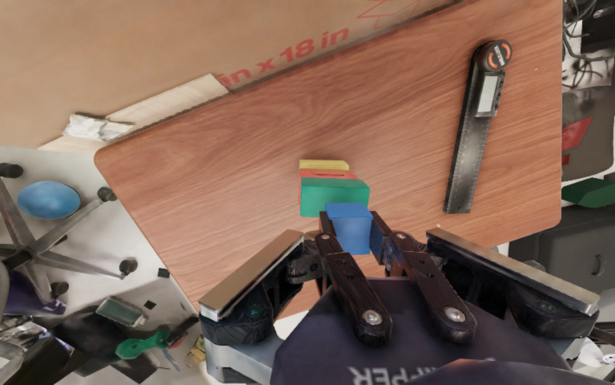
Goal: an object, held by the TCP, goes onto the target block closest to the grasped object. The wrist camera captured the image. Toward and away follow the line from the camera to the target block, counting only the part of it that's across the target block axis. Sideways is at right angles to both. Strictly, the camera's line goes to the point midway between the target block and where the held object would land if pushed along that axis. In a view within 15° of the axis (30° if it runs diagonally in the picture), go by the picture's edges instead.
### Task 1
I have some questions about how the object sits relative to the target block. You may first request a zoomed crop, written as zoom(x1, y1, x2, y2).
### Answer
zoom(250, 100, 400, 250)
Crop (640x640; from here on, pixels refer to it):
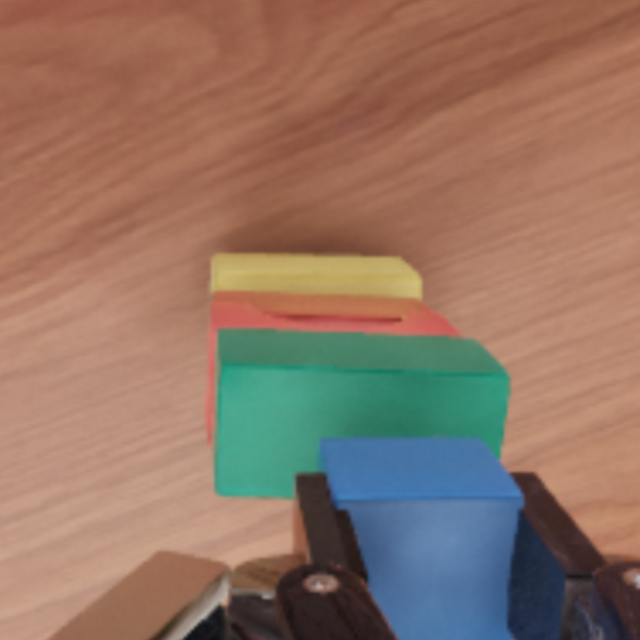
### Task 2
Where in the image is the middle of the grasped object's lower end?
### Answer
[395, 509]
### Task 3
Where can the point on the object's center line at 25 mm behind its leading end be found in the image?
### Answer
[422, 571]
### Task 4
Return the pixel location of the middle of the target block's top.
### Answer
[361, 436]
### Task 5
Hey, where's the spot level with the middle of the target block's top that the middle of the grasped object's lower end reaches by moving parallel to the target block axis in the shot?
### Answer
[376, 469]
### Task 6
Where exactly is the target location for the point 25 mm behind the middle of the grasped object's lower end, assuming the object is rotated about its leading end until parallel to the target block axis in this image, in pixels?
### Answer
[427, 575]
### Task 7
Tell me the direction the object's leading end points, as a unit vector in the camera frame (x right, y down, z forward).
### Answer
[-0.03, -0.29, 0.96]
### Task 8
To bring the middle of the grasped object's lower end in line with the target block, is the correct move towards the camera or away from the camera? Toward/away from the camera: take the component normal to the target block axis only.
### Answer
Towards
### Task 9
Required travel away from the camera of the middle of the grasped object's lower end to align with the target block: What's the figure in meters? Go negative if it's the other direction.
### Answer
-0.008
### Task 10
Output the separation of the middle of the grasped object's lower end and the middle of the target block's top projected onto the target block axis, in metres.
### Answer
0.019 m
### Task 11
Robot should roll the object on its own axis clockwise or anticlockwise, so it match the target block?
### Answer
clockwise
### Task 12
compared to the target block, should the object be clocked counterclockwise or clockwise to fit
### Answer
clockwise
